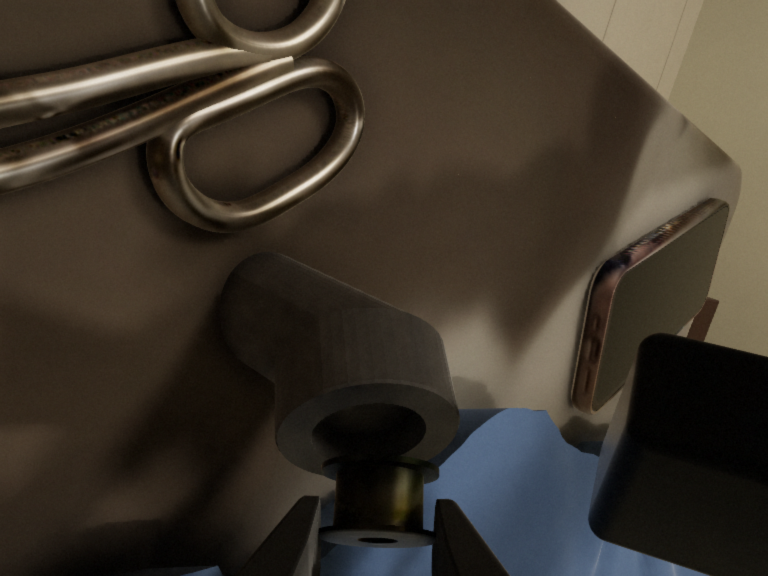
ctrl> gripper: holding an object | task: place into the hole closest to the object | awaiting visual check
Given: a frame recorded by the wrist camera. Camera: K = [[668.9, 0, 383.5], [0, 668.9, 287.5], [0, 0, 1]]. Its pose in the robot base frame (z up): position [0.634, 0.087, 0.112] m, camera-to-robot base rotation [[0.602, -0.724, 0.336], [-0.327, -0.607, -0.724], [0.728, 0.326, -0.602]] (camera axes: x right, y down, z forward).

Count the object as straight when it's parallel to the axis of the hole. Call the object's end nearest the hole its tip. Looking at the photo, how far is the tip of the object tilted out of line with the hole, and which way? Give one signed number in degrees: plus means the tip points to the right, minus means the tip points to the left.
9°

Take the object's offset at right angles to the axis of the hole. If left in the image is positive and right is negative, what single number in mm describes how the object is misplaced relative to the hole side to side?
-1.4 mm

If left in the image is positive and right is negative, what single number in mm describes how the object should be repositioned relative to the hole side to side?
+1.4 mm

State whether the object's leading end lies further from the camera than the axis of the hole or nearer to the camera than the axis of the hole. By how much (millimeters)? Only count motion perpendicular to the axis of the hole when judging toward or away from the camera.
Nearer, 7.5 mm

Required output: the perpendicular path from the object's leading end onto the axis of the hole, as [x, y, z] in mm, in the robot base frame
[-2.5, -6.8, -2.4]

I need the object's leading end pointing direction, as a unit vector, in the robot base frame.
[0.82, 0.18, -0.54]

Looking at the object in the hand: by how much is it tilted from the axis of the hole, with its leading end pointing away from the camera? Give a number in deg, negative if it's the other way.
-14

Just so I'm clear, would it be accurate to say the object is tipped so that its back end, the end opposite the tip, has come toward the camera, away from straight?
No

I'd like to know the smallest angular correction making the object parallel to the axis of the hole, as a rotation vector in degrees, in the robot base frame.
[-8, 13, -7]

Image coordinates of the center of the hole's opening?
[368, 435]

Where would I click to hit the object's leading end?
[380, 468]

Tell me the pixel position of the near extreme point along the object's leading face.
[376, 454]

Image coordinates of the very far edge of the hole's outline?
[372, 462]

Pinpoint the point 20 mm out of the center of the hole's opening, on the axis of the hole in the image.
[380, 537]

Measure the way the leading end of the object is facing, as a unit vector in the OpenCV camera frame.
[0.04, -0.88, 0.47]

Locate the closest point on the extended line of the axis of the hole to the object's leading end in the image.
[374, 489]

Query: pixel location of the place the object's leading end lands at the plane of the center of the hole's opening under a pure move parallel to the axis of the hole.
[373, 413]

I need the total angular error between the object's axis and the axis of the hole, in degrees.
17°
